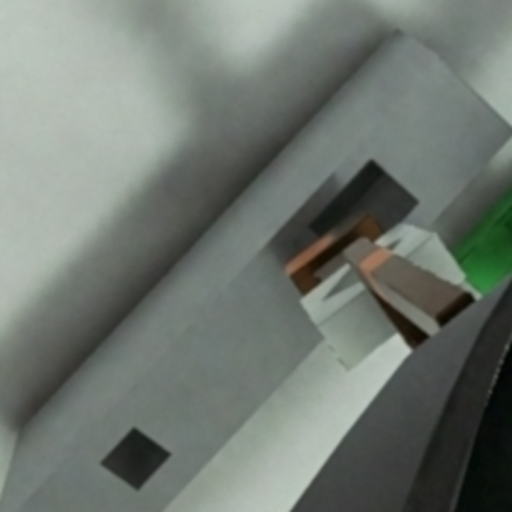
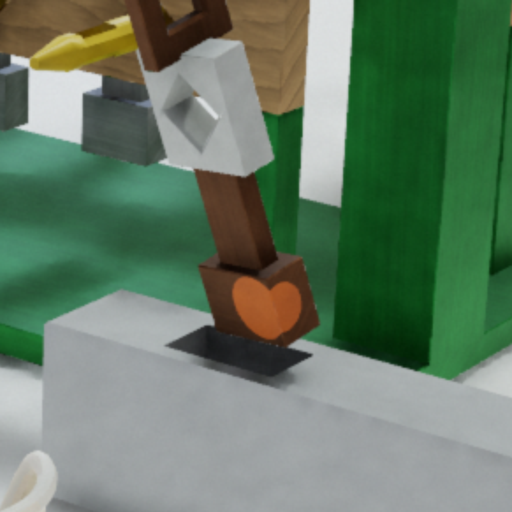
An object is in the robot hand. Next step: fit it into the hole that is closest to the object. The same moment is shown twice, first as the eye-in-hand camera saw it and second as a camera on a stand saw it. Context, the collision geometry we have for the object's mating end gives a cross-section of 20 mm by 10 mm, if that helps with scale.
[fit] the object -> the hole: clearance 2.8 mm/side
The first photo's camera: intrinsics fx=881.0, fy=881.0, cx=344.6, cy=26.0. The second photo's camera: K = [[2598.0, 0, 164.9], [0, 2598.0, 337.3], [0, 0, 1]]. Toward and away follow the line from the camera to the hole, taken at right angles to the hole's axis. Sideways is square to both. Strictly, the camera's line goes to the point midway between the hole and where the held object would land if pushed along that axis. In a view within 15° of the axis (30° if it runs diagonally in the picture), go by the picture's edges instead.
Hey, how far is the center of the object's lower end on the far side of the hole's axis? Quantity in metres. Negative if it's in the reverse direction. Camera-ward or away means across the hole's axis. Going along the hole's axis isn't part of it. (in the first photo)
0.0017

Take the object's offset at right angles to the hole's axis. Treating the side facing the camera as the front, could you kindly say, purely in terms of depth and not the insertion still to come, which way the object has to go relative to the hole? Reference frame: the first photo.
Toward the front

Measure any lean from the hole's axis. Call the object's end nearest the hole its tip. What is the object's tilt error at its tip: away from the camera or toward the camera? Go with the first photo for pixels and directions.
The tip is off by 17° away from the camera.

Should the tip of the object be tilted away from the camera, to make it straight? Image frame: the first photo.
No

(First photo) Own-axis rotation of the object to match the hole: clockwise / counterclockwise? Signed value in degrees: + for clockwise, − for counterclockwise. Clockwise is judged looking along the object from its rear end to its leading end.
-13
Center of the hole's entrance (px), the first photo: (356,222)
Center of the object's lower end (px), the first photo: (334,257)
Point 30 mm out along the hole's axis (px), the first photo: (387,283)
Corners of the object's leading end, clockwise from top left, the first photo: (282,266), (358,209), (385,247), (310,306)
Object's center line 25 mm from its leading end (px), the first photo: (353,271)
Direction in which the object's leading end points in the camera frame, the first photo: [-0.15, 0.15, 0.98]
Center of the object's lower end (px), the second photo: (268,328)
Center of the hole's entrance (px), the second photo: (238,350)
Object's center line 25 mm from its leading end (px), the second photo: (236,214)
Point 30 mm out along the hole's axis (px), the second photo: (245,205)
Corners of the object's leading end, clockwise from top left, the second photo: (216,332), (251,309), (321,324), (285,348)
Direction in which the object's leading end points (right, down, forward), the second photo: [0.26, 0.87, 0.41]
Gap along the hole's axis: 0.0068 m
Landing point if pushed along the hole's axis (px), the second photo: (266,360)
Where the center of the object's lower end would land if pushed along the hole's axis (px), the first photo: (329,244)

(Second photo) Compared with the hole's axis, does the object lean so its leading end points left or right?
Right

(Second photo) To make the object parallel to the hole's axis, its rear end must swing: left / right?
Right
